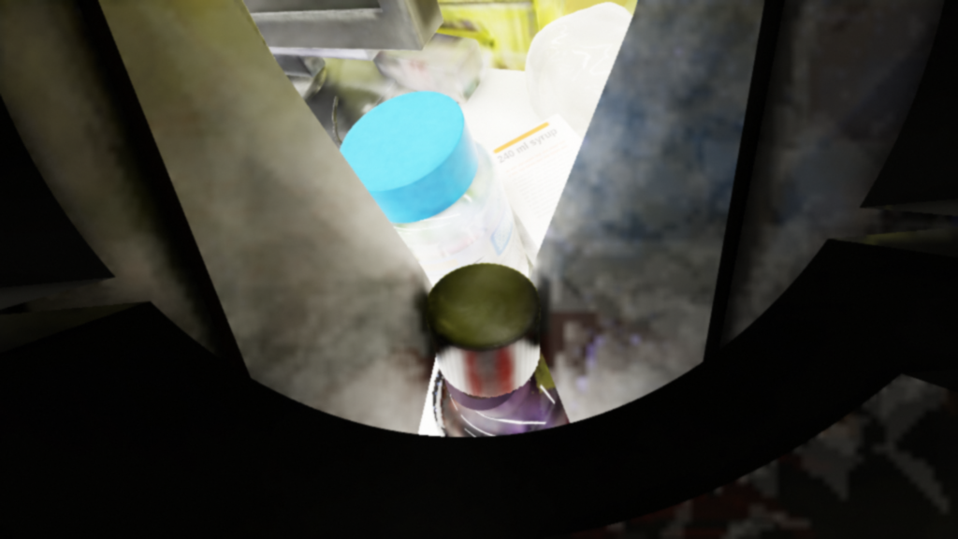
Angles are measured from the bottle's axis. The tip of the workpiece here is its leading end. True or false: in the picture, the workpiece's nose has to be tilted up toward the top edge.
True

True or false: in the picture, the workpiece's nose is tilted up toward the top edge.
False

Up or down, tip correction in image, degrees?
Up 16°

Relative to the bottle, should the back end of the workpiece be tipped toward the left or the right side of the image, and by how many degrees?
Toward the left side, 11 degrees

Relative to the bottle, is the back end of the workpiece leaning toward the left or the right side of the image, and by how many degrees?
Toward the right side, 11 degrees

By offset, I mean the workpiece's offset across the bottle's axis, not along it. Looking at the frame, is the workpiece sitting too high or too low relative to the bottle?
Too high

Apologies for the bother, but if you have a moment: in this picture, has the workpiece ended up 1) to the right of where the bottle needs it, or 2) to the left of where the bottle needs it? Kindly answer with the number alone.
1

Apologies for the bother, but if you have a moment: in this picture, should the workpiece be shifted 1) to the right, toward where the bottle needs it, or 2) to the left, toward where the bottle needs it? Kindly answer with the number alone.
2

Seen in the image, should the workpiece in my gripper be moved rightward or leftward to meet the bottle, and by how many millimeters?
Leftward, 3 mm
